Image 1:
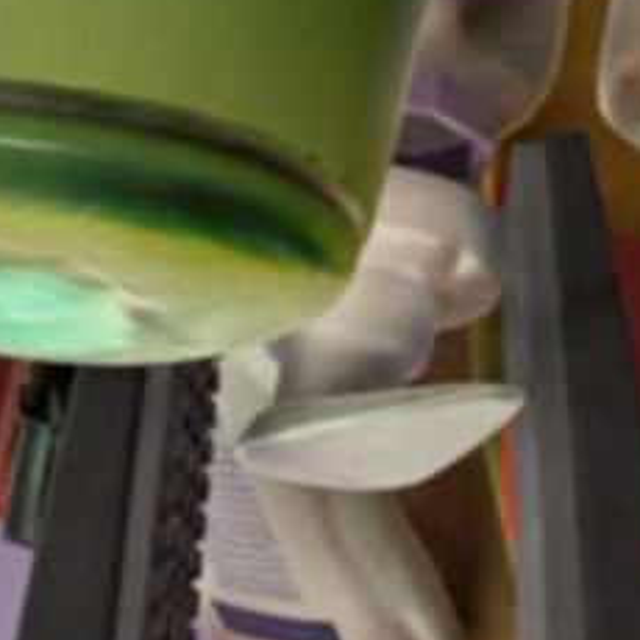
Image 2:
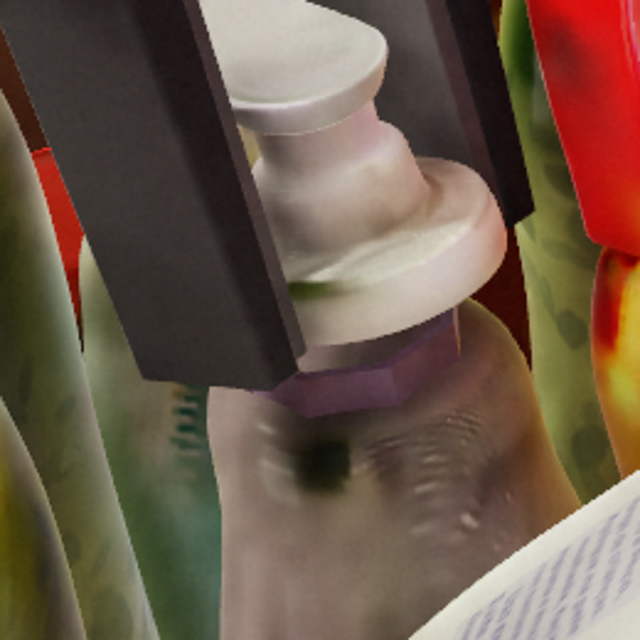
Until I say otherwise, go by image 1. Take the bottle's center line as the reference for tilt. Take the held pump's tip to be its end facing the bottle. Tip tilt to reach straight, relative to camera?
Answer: 8° toward the camera.
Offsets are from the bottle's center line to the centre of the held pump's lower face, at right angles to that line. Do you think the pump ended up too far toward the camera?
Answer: No
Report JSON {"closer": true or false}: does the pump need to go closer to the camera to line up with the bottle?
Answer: {"closer": true}
